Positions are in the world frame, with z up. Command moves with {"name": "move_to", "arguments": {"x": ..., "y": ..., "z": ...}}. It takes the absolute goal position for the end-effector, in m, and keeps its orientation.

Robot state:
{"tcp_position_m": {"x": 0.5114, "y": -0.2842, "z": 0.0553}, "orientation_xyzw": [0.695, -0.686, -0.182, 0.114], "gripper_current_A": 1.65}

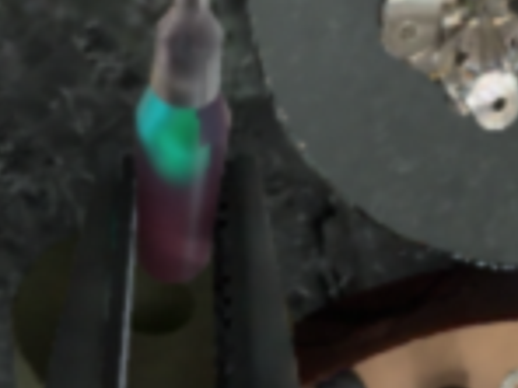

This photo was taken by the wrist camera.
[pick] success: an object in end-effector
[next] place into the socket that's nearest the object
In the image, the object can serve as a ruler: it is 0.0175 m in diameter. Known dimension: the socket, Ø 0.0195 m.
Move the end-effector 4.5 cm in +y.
{"name": "move_to", "arguments": {"x": 0.5114, "y": -0.2392, "z": 0.0553}}

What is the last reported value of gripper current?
1.65 A
